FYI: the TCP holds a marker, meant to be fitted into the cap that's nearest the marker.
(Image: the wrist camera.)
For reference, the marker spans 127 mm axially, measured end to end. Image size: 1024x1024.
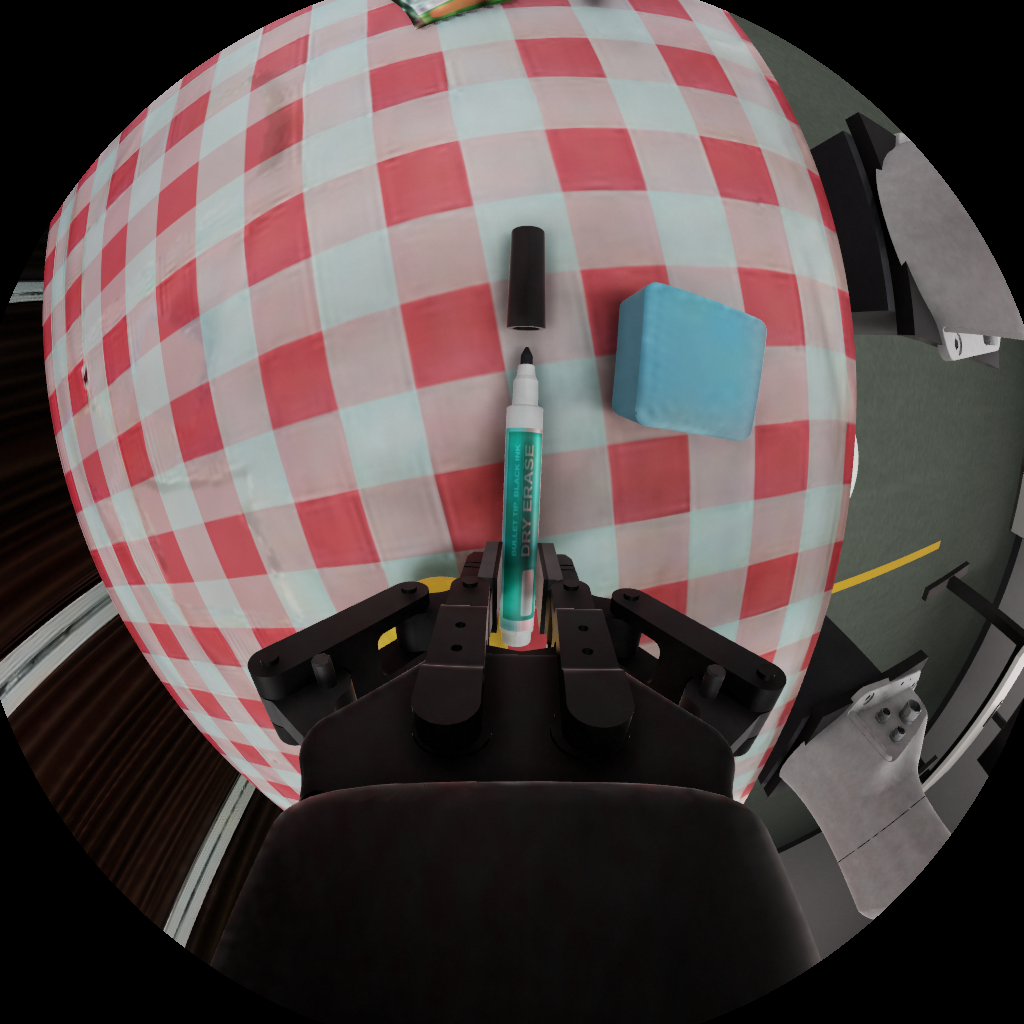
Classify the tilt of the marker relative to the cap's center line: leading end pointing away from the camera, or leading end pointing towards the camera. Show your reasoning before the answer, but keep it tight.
If it were straight, the marker would be seen about 85° from end-on
It's seen about 71° from end-on
Its rear end leans 85 - 71 = 14° towards the camera, so its leading end points away from the camera
So: Away

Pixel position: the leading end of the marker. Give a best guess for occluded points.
(527, 347)

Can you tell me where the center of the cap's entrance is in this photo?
(526, 328)

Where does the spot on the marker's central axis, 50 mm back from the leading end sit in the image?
(523, 465)

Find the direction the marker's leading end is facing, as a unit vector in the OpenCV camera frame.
[0.04, -0.99, -0.11]

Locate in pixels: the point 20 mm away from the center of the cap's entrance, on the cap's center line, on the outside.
(525, 375)

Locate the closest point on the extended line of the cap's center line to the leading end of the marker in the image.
(525, 346)

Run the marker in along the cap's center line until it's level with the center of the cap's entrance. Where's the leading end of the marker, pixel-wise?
(527, 329)
